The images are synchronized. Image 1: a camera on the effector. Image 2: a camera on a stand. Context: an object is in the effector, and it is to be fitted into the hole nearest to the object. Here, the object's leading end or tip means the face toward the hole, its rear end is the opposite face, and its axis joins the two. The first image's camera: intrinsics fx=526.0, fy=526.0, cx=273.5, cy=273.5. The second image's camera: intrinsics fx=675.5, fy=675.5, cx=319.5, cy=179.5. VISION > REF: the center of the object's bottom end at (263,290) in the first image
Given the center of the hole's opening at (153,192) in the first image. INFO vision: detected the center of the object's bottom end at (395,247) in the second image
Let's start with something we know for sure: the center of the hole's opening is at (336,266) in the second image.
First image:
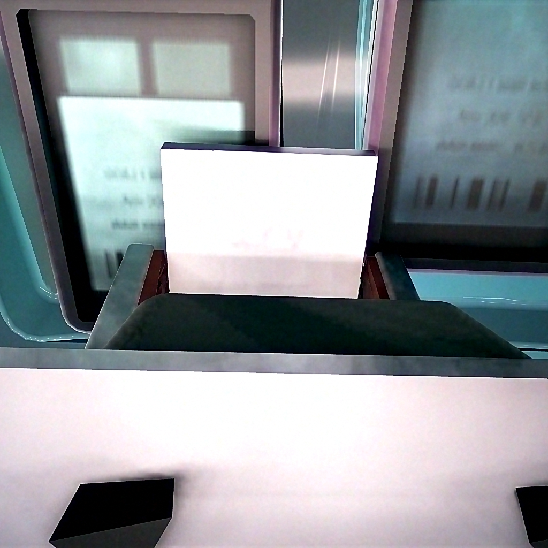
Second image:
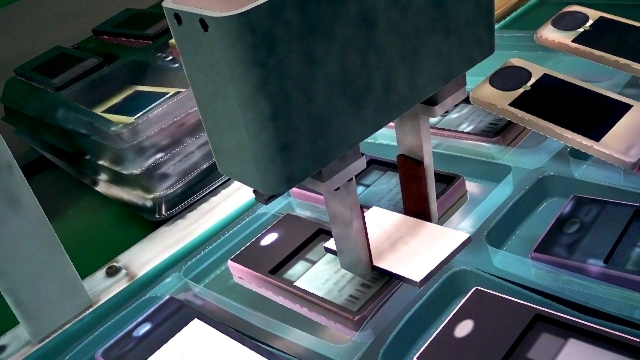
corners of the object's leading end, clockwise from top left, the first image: (163,141), (374,149), (338,402), (178,399)
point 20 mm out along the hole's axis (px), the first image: (127,233)
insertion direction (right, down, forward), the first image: [0.03, -0.50, 0.86]
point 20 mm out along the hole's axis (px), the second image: (326,236)
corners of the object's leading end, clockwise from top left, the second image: (324,252), (375,212), (472,241), (420,289)
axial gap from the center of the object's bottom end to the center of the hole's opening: 2.2 mm
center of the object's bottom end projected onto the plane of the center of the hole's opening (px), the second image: (396,250)
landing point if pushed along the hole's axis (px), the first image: (264,285)

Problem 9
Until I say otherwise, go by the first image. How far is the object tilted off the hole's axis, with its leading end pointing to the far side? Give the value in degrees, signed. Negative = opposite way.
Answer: 2

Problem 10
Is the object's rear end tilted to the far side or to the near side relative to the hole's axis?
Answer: near side

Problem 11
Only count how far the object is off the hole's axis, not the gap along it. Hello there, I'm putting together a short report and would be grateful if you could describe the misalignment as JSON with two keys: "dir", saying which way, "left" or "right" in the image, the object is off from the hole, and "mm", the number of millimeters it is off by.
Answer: {"dir": "right", "mm": 29.2}

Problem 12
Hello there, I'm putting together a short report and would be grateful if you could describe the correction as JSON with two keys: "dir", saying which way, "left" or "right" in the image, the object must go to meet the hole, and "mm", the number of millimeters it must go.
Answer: {"dir": "left", "mm": 29.2}

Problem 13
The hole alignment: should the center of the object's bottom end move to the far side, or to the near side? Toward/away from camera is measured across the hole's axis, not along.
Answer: near side

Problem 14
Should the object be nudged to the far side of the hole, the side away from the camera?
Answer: No

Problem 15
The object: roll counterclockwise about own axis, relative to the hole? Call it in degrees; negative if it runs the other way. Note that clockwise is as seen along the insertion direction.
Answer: -1

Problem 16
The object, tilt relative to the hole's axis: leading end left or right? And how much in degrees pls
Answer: 3° left

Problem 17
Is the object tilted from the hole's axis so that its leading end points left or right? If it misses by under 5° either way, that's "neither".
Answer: neither

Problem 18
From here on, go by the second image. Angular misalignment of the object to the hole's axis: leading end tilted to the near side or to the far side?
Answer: near side

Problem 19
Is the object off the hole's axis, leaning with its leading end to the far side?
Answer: no
